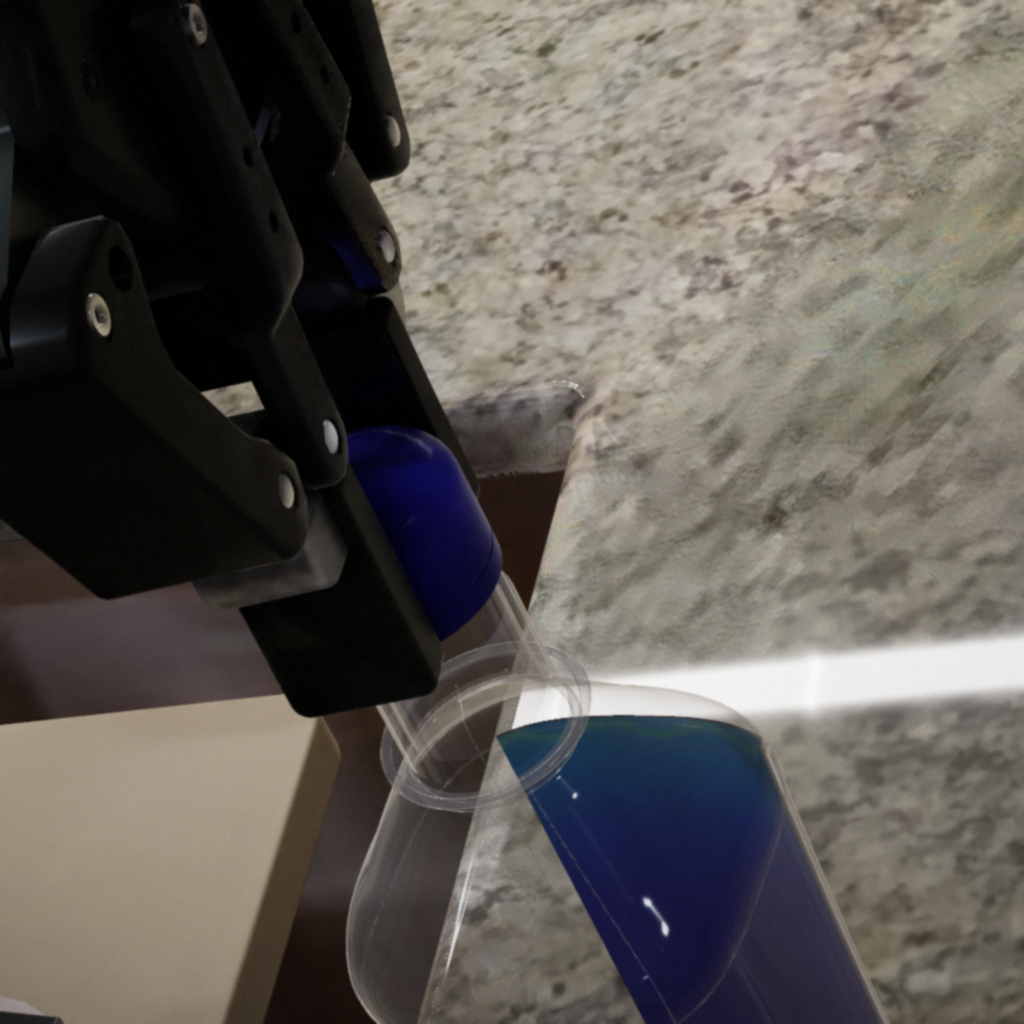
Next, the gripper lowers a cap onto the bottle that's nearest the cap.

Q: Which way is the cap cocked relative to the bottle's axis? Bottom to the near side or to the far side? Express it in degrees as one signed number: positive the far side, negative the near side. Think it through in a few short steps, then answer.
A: If it were straight, the cap would be seen about 52° from end-on
It's seen about 55° from end-on
Its tail end leans 55 - 52 = 3° to the far side, so its bottom points to the near side
So: -3

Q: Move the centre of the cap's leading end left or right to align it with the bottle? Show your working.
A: Bottom at [400, 591], bottle at [432, 622]
Gap along the axis ≈ 7.2 mm
Pushed straight on, it lands at [418, 627]
Its miss has a component of 14.8 px left
Scale that way ≈ 7.1 px/mm
Offset = 14.8 / 7.1 = 2.1 mm
So: Right
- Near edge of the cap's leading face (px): [429, 649]
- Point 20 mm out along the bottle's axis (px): [381, 521]
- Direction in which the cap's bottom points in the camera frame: [0.34, 0.75, 0.57]
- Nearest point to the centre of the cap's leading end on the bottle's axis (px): [414, 586]
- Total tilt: 3 deg
